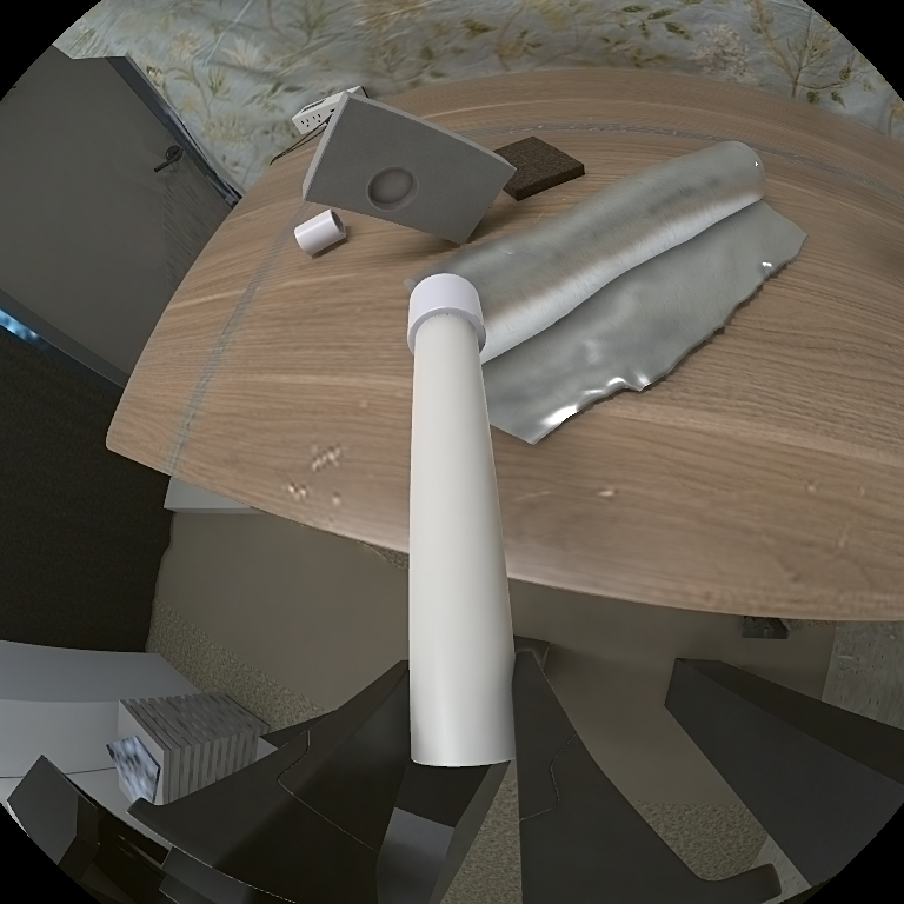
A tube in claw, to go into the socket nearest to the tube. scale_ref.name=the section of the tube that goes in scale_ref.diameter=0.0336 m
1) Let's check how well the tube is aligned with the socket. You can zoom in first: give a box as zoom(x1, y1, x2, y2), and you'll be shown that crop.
zoom(300, 120, 720, 540)
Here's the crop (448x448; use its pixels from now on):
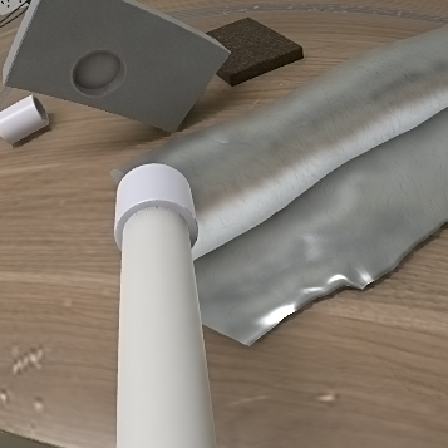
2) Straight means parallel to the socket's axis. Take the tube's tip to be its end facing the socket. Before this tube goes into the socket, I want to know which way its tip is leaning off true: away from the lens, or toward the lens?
Away from the lens
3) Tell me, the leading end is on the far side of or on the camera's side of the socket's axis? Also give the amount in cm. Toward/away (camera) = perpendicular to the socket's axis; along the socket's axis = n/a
0.84 cm to the far side
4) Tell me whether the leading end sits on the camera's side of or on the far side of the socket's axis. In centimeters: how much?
0.84 cm to the far side
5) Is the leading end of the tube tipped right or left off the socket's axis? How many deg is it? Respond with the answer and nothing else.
11 degrees right
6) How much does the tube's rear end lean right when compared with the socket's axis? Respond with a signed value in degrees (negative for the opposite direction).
-11
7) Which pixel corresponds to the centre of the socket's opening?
(98, 73)
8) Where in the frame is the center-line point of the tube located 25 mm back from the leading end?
(155, 226)
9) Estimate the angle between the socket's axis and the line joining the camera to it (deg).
26
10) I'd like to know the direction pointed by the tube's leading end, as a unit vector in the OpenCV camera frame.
[-0.04, -0.80, 0.60]
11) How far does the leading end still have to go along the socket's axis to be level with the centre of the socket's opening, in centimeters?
12.00 cm
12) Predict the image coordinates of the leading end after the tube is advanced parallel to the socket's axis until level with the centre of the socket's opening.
(100, 84)
